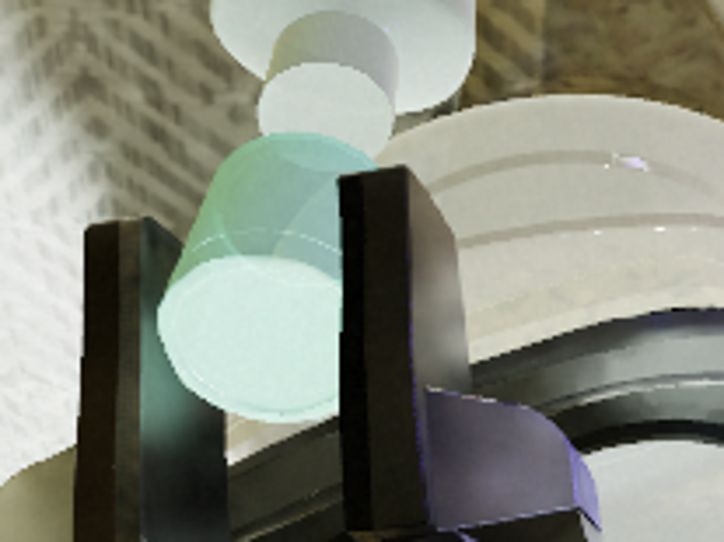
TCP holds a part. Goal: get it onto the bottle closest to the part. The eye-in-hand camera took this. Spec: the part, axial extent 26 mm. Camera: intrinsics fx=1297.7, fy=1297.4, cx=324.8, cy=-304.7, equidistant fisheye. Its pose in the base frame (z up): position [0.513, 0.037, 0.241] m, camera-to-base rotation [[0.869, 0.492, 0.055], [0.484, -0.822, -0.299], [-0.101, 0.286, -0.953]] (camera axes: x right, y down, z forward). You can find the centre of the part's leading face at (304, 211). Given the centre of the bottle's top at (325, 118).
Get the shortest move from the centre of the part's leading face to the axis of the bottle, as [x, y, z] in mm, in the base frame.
[0.5, 0.2, 0.0]

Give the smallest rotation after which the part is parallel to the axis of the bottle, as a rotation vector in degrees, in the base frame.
[5, 5, 0]

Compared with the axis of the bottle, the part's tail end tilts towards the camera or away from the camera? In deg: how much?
6° towards

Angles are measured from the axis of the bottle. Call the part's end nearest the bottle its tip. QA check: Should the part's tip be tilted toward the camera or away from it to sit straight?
The tip should be tilted 6° toward the camera.
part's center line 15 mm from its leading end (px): (283, 285)
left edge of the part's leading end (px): (209, 191)
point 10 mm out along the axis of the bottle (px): (316, 164)
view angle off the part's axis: 34°

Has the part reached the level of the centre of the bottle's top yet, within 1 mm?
no
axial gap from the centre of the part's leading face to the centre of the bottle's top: 19 mm
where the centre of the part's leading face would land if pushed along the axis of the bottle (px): (321, 117)
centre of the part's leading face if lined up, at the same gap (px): (308, 212)
